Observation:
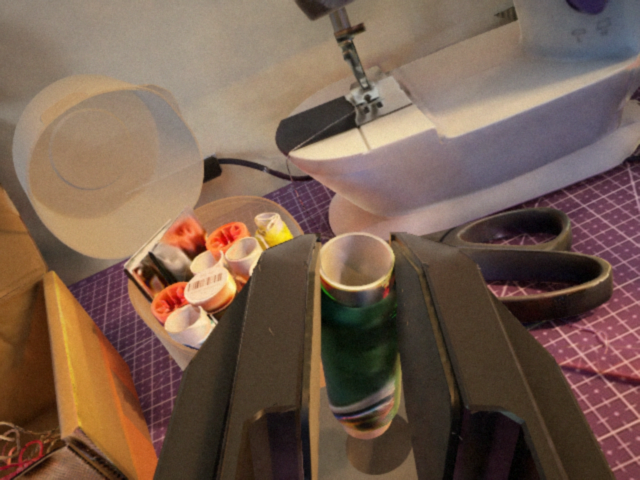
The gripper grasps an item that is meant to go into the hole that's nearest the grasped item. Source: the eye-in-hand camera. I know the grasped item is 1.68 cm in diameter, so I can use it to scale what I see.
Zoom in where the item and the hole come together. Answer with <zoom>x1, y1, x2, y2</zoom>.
<zoom>150, 180, 450, 480</zoom>
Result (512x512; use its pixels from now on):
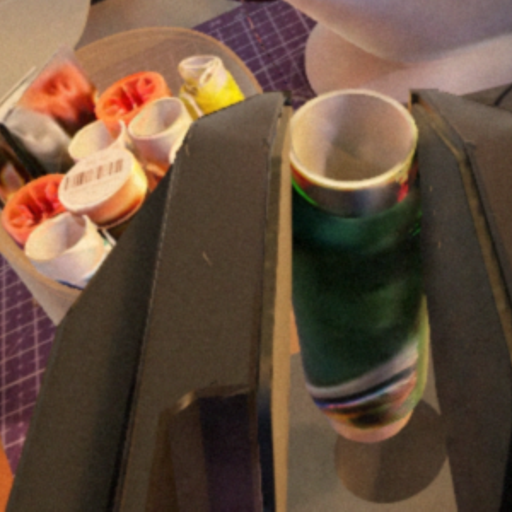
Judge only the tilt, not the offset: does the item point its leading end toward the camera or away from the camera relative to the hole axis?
Away
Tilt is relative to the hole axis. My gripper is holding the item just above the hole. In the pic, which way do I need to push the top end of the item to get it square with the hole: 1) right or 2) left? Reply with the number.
2
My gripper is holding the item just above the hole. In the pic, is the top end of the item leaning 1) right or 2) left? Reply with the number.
1
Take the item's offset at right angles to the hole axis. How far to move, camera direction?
2 mm away from the camera.
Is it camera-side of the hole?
Yes.
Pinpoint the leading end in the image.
(367, 397)
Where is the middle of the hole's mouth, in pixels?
(390, 446)
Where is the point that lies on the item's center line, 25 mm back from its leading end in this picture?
(361, 302)
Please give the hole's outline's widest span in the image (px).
119
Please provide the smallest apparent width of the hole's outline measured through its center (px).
103
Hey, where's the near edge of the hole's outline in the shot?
(415, 495)
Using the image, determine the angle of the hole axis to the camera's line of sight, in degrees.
35.1
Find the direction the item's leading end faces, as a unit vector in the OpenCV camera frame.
[0.09, 0.69, 0.72]
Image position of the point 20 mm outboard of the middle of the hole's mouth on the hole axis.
(350, 369)
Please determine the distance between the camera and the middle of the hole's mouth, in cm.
15.7 cm
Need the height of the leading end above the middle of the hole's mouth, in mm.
16
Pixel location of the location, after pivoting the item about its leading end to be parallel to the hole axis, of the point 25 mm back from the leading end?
(308, 285)
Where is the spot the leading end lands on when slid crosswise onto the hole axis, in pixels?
(359, 386)
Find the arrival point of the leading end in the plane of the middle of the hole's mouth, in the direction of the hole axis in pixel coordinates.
(397, 458)
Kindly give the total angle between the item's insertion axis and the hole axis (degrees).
17.3
